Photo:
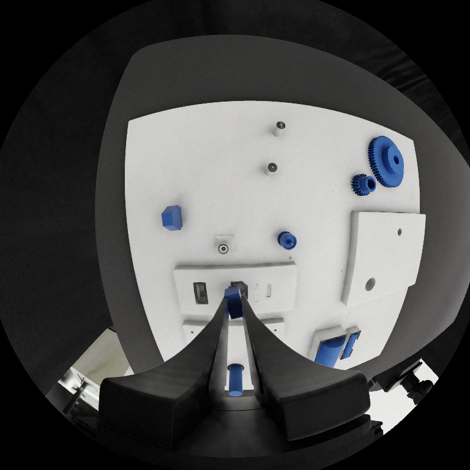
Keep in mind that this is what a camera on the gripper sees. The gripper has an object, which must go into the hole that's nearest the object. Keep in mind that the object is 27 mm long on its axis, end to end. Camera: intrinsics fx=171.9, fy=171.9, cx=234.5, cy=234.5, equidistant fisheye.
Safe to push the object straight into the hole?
No. Tilt the object's back end 7° away from the viewer, pivoting on its leading end. Move the object 4.3 mm to the right. Then slide it straight in.
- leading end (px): (234, 293)
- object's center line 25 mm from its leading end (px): (235, 305)
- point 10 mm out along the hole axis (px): (239, 298)
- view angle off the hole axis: 29°
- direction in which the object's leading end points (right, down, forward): [-0.01, -0.05, 1.00]
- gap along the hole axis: 2.0 mm
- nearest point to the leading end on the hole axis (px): (239, 293)
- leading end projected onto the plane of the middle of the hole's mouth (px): (234, 292)
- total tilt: 7°
